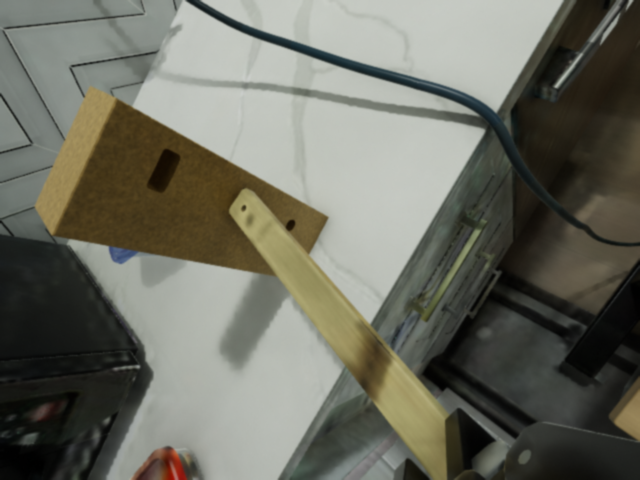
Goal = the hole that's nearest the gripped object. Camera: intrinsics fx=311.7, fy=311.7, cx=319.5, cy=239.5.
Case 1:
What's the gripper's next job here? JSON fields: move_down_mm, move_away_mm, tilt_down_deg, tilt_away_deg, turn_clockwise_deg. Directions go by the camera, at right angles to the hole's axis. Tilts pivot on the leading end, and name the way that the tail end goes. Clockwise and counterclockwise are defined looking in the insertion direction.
{"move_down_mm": 2.1, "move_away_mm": 5.7, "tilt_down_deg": -13, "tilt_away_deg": 3, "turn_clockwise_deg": 0}

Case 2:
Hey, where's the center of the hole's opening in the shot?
(241, 204)

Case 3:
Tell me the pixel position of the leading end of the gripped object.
(239, 200)

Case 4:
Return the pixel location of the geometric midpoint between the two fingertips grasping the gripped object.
(451, 463)

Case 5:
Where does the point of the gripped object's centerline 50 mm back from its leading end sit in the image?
(272, 240)

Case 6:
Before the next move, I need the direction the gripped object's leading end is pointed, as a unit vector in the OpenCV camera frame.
[-0.57, -0.58, 0.59]

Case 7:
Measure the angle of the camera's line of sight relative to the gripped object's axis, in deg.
39 degrees

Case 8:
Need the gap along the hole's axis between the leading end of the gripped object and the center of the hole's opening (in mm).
3 mm

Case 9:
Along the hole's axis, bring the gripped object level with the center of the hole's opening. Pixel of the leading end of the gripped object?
(237, 198)

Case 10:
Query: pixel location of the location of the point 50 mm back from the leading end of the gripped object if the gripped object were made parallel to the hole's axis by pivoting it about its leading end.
(285, 227)
